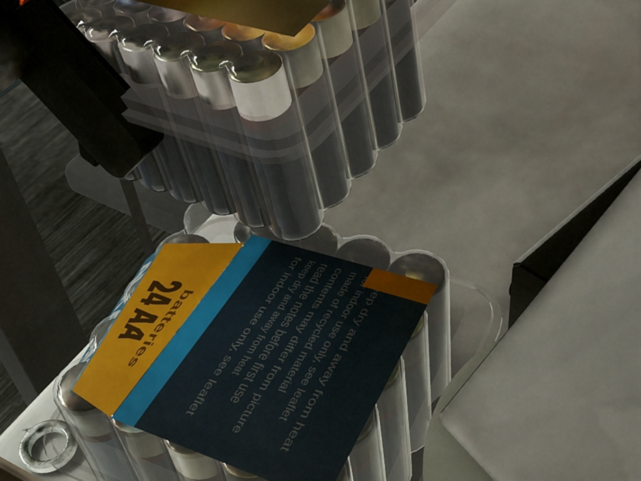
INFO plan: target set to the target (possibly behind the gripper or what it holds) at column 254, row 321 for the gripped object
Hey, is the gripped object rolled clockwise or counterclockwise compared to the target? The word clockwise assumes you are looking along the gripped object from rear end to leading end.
clockwise
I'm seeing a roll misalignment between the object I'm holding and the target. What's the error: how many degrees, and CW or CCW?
9° CW
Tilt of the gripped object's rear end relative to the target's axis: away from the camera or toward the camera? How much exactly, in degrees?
away, 3°
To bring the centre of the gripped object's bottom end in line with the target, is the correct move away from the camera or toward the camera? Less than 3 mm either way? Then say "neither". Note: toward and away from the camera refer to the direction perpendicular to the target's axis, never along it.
toward
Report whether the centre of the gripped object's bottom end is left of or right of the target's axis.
right
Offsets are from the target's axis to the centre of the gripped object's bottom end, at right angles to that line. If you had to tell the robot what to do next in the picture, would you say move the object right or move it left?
I'd say move it left.
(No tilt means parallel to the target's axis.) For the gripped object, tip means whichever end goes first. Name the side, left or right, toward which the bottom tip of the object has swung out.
right
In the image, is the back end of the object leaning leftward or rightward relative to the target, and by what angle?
Leftward, 4°
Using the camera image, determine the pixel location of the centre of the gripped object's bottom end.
(260, 135)
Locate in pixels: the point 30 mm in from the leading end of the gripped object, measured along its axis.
(229, 27)
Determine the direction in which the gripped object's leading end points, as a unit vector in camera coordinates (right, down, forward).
[0.18, 0.71, 0.68]
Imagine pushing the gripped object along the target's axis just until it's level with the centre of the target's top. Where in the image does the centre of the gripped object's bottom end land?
(275, 214)
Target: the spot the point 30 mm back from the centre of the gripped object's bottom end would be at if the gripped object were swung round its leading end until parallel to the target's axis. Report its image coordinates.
(240, 28)
